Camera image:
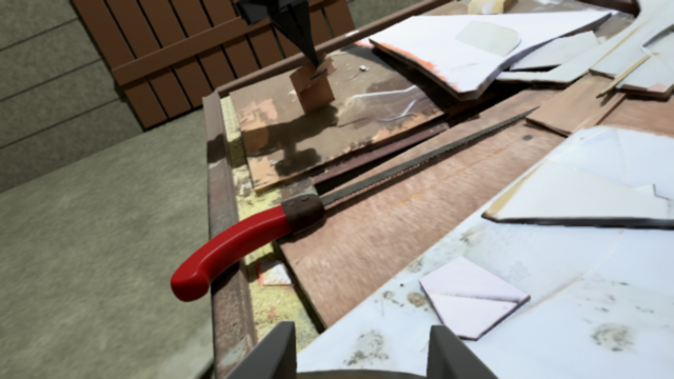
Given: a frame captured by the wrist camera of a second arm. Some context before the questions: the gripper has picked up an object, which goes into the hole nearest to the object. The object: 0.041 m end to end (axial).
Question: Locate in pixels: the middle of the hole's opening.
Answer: [318, 74]
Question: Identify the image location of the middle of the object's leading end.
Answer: [321, 69]
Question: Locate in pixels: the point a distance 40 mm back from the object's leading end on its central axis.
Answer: [328, 56]
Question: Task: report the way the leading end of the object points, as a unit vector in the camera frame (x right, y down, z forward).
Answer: [-0.22, 0.18, 0.96]
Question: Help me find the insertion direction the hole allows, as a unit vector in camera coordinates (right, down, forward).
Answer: [-0.30, 0.00, 0.96]
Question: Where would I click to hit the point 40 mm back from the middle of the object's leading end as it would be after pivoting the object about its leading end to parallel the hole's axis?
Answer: [331, 62]
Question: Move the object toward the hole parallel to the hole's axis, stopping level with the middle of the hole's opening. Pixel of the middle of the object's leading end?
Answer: [321, 69]
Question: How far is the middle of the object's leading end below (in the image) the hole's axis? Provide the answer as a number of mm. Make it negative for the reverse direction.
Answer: -5.6
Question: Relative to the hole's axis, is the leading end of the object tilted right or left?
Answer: Right
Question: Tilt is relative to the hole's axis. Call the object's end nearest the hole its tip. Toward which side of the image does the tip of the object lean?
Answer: Right
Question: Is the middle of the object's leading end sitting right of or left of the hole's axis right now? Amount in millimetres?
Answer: Right, 3.9 mm
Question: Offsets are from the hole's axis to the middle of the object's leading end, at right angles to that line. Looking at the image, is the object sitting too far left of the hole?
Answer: No
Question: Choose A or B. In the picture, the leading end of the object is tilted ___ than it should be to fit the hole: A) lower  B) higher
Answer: A
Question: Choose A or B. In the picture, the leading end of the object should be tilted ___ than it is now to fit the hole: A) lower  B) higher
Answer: B
